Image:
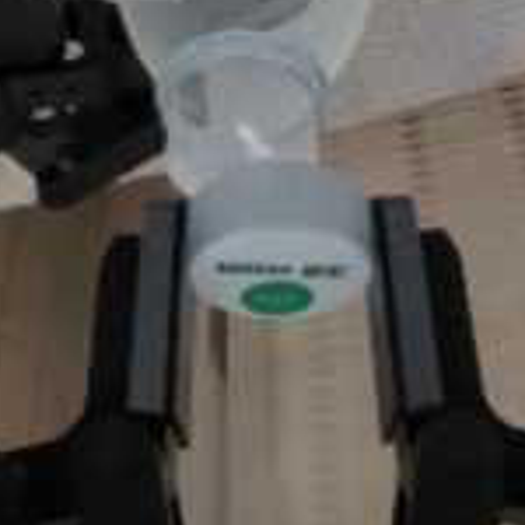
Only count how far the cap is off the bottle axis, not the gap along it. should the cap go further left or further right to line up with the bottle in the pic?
further left

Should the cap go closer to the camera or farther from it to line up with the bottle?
Closer
